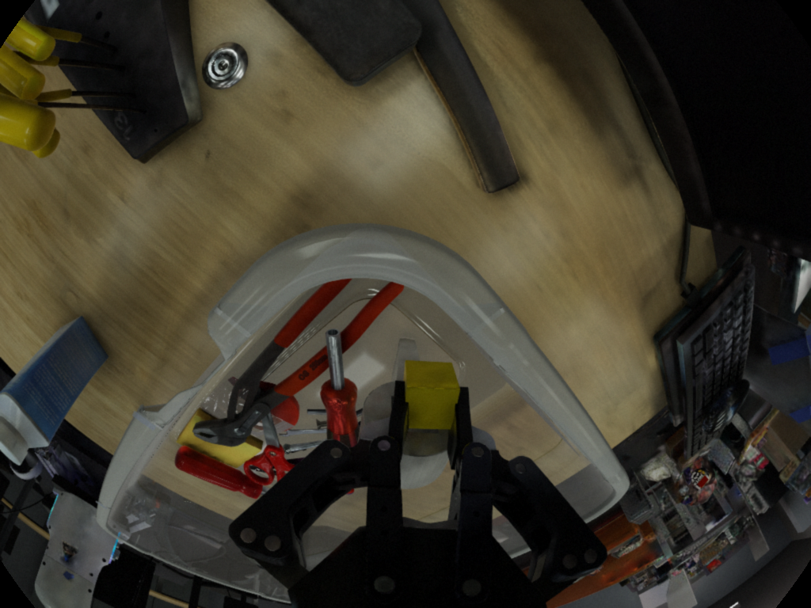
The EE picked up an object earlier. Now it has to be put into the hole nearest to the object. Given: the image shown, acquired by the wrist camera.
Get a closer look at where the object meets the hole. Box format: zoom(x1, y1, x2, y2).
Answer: zoom(340, 340, 490, 490)
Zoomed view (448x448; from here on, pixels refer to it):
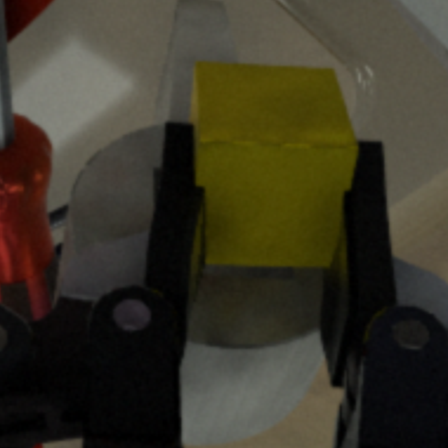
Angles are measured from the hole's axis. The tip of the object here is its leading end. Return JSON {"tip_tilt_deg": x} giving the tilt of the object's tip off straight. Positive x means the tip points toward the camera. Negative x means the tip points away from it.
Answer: {"tip_tilt_deg": 8}
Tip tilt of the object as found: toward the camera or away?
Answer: As found, the tip is tilted 8° toward the camera.
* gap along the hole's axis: 12.7 mm
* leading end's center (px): [255, 220]
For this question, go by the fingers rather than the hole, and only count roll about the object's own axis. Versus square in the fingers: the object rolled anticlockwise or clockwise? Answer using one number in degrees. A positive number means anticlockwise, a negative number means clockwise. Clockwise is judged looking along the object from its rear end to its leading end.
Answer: 5
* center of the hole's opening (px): [221, 222]
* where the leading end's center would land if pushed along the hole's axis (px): [239, 264]
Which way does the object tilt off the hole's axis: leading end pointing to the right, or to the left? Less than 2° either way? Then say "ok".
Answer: right
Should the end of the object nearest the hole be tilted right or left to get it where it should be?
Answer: left
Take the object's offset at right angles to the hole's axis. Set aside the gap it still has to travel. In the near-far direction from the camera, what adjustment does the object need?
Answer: Move it farther from the camera.
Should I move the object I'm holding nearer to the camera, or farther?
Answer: I should move it farther.
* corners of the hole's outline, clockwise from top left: [153, 167], [279, 179], [294, 280], [155, 270]
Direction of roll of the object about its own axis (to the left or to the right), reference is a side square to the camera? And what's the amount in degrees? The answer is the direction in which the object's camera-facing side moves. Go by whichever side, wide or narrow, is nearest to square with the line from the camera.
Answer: 10° right
